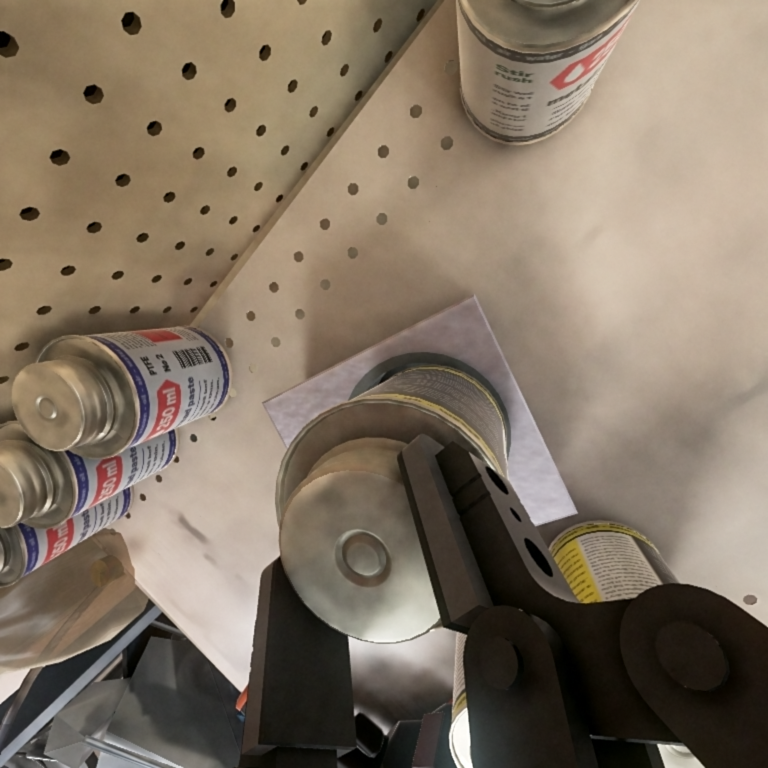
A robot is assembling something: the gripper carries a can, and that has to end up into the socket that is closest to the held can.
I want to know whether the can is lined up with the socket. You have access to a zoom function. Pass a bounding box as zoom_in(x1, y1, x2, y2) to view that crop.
zoom_in(270, 280, 710, 720)
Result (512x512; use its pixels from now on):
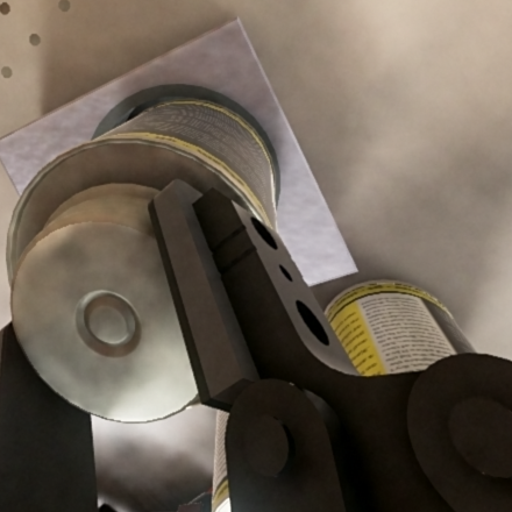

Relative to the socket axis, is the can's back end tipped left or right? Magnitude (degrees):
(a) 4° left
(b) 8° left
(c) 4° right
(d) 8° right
a

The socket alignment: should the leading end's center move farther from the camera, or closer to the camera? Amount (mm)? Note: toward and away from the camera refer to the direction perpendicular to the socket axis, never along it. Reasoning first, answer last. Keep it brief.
Leading end at (188, 180), socket at (177, 181)
Gap along the axis ≈ 8.3 mm
Pushed straight in, it lands at (190, 174)
Its miss has a component of 11.3 px closer to the camera
Scale that way ≈ 2.26 px/mm
Offset = 11.3 / 2.26 = 5.0 mm
Answer: 5.0 mm farther

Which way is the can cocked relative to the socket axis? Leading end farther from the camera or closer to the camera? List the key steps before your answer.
If it were straight, the can would be seen about 20° from end-on
It's seen about 19° from end-on
Its back end leans 20 - 19 = 1° closer to the camera, so its leading end points farther from the camera
Answer: farther
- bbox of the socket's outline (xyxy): [96, 96, 266, 259]
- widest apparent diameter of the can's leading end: 168 px
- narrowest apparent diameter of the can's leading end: 157 px
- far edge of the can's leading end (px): (163, 252)
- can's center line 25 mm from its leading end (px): (177, 201)
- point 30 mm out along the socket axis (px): (166, 209)
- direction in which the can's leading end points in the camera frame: [0.28, -0.15, 0.95]
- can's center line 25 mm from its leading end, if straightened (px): (180, 205)
